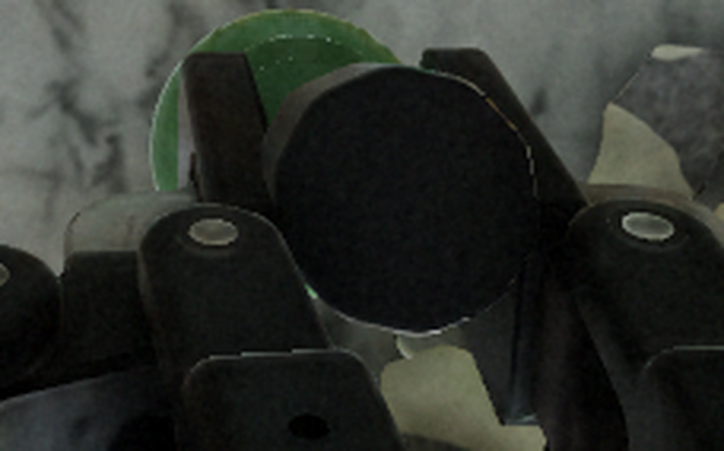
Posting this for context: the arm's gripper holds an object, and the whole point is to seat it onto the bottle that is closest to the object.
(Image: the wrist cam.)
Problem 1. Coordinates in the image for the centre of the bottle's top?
[304, 145]
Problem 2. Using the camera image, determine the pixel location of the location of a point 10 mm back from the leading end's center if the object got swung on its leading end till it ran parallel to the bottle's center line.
[381, 185]
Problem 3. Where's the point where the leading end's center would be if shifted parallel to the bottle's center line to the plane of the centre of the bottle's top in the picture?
[354, 180]
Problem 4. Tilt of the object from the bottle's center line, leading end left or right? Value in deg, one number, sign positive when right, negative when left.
-7
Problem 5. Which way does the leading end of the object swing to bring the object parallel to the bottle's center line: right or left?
right
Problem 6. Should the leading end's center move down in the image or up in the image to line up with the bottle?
up
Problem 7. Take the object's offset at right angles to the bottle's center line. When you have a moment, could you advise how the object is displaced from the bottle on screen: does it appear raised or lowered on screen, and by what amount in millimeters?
Lowered, 4 mm
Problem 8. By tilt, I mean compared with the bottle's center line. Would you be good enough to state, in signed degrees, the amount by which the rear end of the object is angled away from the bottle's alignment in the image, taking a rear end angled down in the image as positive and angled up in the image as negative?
+5°
